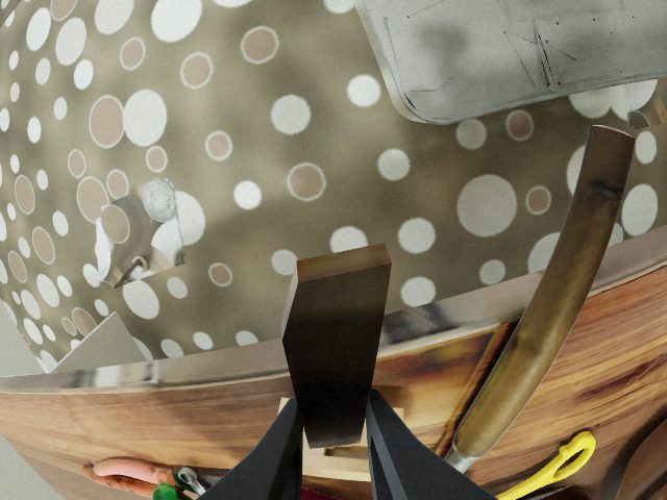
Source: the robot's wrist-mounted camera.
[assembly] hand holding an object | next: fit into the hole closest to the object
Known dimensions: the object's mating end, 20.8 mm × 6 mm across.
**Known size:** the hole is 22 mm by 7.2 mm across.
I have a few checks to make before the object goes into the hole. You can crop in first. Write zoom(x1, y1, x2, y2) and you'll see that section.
zoom(220, 330, 390, 500)
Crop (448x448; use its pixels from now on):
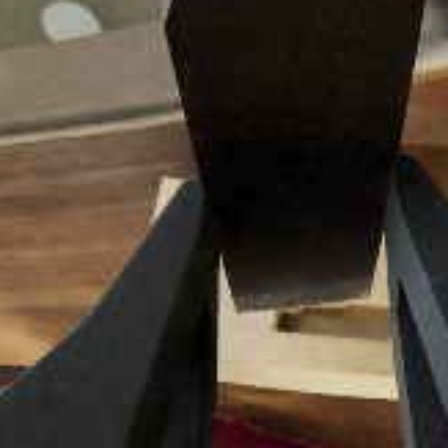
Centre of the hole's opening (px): (332, 319)
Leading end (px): (300, 289)
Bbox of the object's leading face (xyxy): [232, 263, 370, 314]
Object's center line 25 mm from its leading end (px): (299, 230)
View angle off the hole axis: 17.2°
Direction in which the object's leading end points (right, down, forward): [0.01, 0.77, 0.64]
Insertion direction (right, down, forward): [0.03, 0.77, 0.63]
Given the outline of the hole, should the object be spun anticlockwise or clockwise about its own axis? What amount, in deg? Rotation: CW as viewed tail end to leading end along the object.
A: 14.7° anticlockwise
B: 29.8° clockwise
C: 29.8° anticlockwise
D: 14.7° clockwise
D
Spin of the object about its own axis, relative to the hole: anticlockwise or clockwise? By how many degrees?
14.7° anticlockwise
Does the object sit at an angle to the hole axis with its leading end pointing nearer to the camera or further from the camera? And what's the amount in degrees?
0.4° further
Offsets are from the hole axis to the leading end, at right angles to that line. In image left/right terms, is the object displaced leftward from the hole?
Yes
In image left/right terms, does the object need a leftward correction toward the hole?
No
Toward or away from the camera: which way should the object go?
Away from the camera
